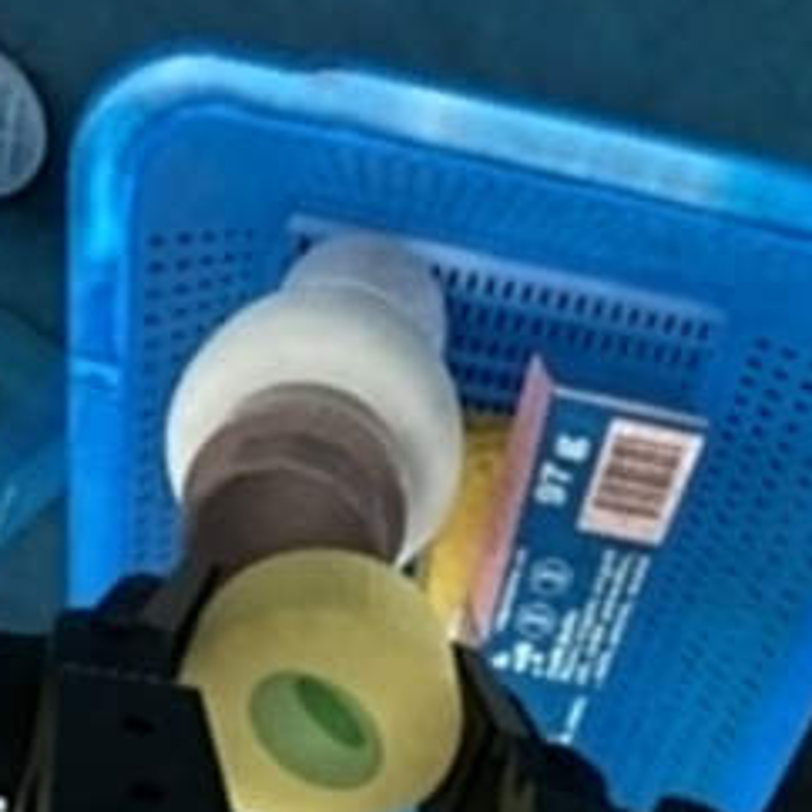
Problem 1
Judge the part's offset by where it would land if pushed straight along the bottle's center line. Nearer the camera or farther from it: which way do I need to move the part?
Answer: Nearer the camera.
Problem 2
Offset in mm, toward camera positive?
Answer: -8 mm
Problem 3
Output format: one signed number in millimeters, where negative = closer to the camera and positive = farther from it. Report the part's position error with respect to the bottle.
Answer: 8
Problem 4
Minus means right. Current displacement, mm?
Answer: -11 mm
